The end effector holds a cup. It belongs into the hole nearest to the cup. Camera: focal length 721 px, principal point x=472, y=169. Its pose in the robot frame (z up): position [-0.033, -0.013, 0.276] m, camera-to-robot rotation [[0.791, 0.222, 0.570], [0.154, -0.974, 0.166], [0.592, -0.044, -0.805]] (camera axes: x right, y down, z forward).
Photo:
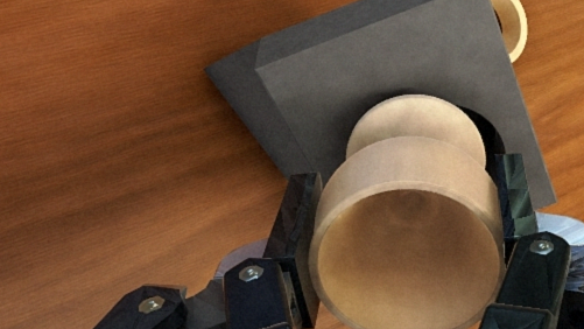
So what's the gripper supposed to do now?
Swing the cup's tail end 6.1° right and 5.6° farther from the camera, pivoting on its leading end. Move the cup 6 mm right and 9 mm farther from the camera. Then guide it straight in.

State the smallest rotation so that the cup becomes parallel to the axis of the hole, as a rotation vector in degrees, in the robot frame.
[1, 6, 5]

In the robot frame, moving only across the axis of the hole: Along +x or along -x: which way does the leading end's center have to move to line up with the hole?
+x

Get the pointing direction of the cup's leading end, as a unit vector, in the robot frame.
[0.37, 0.60, -0.71]

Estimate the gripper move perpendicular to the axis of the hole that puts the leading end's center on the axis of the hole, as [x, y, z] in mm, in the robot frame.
[10.0, -4.5, -0.8]

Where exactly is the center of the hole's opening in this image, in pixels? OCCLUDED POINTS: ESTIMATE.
x=437, y=166

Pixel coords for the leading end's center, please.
x=416, y=156

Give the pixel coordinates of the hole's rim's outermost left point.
x=367, y=180

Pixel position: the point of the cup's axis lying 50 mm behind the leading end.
x=410, y=250

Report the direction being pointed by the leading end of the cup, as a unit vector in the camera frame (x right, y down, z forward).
[-0.04, -0.47, 0.88]

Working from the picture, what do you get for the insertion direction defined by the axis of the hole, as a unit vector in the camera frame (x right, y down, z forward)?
[-0.16, -0.53, 0.83]

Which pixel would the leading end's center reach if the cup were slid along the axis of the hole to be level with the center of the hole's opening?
x=414, y=144

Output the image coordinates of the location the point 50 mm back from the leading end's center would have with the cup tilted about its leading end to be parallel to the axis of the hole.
x=436, y=262
